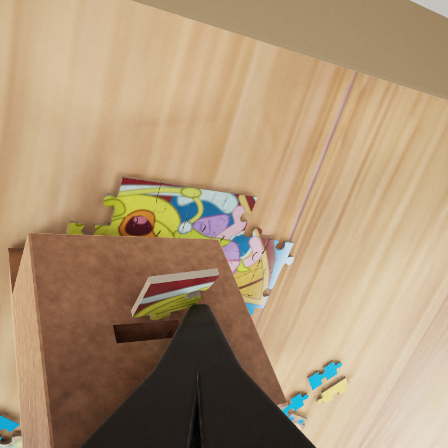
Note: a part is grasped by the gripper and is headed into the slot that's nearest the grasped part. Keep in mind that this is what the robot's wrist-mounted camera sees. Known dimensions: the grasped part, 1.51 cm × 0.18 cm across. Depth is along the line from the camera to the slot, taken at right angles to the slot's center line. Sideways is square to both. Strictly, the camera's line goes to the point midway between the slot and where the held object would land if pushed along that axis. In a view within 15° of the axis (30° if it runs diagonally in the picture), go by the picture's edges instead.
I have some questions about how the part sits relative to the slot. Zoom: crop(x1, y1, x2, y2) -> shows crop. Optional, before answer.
crop(40, 190, 230, 380)
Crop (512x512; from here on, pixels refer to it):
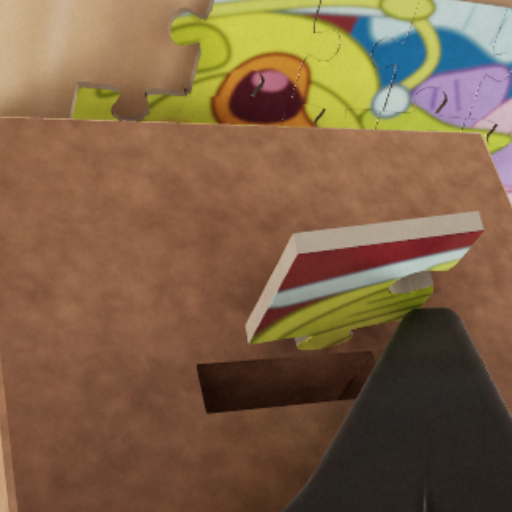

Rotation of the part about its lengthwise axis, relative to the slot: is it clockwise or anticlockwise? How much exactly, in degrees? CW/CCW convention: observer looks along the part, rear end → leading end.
Anticlockwise, 1 deg

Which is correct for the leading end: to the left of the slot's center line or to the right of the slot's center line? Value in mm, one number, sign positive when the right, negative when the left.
-0.1

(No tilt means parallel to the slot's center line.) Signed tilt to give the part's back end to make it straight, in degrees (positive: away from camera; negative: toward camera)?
+16°

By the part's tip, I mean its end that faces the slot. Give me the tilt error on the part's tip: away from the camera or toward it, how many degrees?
Away from the camera, 16°
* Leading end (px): (318, 340)
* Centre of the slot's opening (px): (293, 380)
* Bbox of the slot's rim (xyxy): [195, 350, 386, 413]
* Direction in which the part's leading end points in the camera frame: [-0.34, 0.49, 0.80]
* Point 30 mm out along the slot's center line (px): (415, 190)
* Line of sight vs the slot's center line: 36 deg
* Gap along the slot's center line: 7.4 mm
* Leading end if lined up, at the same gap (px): (320, 339)
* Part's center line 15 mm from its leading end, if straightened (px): (378, 245)
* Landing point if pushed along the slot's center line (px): (291, 381)
